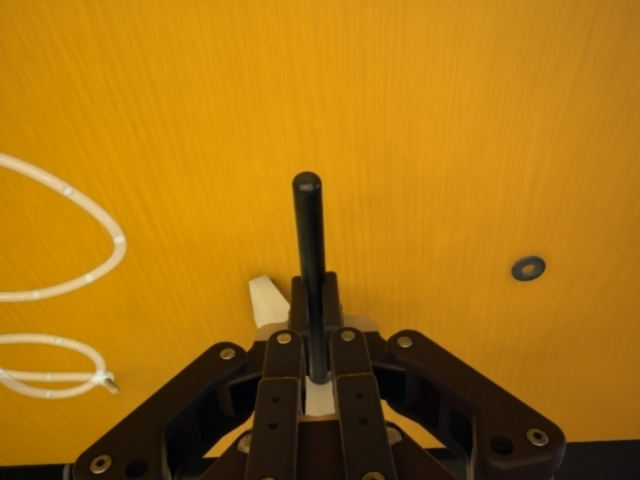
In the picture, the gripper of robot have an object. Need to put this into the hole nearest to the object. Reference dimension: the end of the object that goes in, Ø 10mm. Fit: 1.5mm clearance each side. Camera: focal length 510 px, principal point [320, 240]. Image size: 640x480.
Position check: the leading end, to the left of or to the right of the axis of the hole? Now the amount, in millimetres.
0 mm
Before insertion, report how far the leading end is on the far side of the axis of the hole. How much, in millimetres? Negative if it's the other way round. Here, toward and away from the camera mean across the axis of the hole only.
-2
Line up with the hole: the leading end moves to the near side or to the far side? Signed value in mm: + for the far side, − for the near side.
2
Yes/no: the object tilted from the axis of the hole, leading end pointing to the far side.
Yes
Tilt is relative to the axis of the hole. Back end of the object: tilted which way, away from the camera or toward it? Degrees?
Toward the camera, 4°
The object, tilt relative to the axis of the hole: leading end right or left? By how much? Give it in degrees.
1° right
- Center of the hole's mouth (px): [320, 373]
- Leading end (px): [320, 373]
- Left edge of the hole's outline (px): [307, 374]
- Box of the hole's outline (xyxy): [307, 362, 333, 384]
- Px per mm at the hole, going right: 2.0
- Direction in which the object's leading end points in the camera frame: [0.04, 0.71, 0.70]
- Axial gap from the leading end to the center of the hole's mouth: 2 mm
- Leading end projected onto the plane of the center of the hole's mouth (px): [320, 376]
